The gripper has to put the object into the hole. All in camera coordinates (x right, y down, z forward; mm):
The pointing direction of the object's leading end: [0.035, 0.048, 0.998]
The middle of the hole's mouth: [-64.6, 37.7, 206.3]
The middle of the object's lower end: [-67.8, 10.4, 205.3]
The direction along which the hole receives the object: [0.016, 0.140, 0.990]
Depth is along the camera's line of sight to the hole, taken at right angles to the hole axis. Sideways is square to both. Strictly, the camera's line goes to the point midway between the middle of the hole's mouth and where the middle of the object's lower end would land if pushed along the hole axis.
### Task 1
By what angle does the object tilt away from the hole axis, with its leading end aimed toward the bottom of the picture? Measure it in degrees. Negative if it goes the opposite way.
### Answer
-5.3
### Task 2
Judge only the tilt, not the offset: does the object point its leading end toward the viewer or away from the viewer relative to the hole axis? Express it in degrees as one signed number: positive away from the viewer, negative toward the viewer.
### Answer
-0.7
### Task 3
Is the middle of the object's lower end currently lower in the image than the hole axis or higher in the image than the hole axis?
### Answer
Higher
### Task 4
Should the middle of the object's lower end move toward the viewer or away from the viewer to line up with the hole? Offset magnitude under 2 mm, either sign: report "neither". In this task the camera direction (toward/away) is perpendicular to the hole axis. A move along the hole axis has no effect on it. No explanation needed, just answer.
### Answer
Toward
